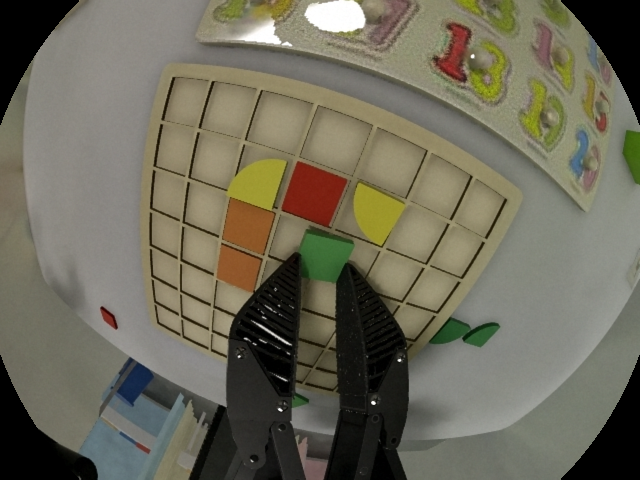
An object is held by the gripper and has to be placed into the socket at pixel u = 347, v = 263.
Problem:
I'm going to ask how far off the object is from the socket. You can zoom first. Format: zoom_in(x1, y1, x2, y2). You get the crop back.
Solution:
zoom_in(240, 150, 440, 350)
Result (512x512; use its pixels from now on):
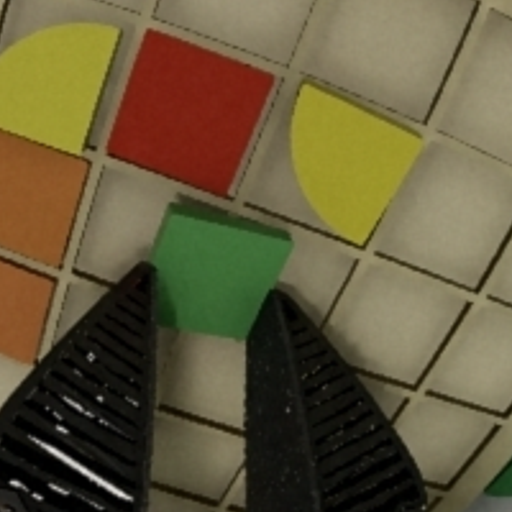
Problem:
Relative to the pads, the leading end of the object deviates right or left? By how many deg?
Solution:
Hard to tell from this view: somewhere between 17° left and 11° right. I'd look again from closer, or from another side.
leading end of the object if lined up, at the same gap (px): (276, 301)
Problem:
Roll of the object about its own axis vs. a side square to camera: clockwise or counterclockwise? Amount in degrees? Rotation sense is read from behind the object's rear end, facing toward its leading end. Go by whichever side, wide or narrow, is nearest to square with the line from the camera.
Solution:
35° clockwise
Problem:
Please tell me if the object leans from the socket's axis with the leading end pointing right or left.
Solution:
left
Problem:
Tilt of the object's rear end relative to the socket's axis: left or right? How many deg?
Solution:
15° right
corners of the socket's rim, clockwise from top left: (239, 213), (361, 259), (307, 358), (194, 319)
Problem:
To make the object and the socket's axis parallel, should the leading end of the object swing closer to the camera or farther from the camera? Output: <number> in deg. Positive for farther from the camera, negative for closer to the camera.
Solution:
7
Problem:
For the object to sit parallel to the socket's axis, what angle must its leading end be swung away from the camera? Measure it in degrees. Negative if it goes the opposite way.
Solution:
7
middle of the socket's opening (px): (275, 290)
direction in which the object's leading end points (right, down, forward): [-0.17, -0.51, 0.84]
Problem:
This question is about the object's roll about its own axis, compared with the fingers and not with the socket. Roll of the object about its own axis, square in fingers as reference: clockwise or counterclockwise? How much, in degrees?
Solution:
0°
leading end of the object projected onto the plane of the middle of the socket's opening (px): (210, 259)
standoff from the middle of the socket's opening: 0.46 cm
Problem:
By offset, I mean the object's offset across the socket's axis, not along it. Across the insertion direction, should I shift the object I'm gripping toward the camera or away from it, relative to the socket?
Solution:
I should shift it away from the camera.
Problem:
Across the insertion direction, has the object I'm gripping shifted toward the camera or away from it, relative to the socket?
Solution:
It has shifted toward the camera.
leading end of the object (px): (208, 269)
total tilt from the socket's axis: 17°
